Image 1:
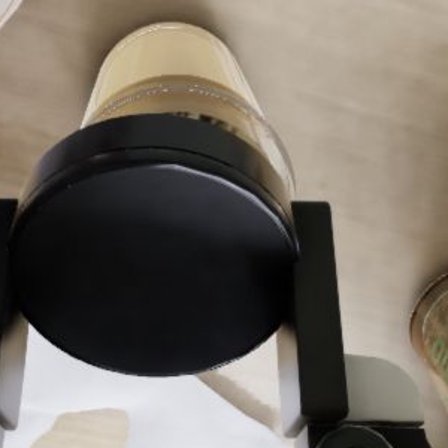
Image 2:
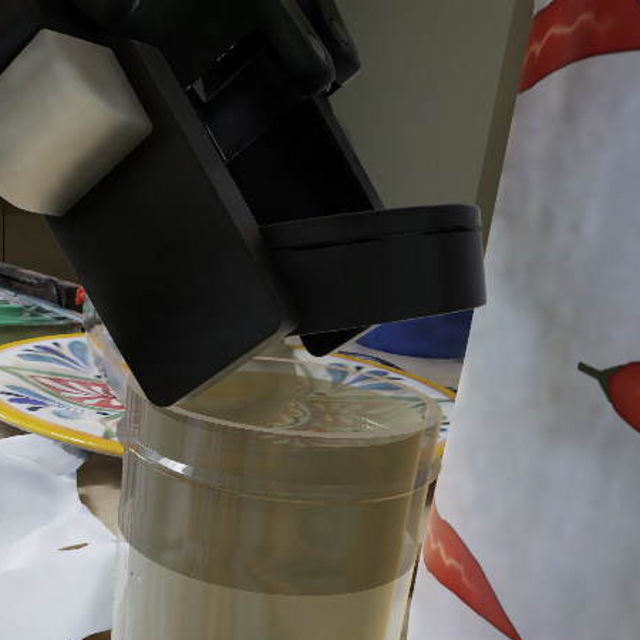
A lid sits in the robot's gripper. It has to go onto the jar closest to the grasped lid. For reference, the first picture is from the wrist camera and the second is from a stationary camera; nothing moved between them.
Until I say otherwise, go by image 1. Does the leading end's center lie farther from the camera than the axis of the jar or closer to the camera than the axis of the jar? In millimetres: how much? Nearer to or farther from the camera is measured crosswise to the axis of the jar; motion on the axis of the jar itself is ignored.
closer, 0.3 mm
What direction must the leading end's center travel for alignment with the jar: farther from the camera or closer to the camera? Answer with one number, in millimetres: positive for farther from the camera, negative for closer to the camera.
0.3
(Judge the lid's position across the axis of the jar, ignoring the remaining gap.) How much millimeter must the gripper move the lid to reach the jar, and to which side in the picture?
4.3 mm to the right
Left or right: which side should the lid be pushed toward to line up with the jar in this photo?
right
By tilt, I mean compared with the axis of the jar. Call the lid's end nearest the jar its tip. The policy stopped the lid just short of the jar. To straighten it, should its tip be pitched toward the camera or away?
Its tip should be pitched away from the camera.
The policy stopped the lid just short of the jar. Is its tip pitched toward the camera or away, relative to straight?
Its tip is pitched toward the camera.
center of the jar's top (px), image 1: (176, 217)
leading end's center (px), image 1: (154, 234)
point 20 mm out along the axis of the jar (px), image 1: (179, 263)
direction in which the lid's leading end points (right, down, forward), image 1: [0.07, -0.65, 0.76]
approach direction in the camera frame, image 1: [0.04, -0.42, 0.91]
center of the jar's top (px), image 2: (283, 390)
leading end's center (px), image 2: (304, 327)
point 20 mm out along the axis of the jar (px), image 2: (301, 247)
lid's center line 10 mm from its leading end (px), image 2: (297, 256)
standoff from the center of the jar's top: 8.6 mm
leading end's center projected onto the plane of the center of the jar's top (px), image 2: (296, 385)
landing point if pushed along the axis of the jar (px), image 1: (154, 216)
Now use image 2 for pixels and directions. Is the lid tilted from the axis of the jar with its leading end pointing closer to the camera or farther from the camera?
closer
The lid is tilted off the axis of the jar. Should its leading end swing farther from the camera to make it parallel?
yes
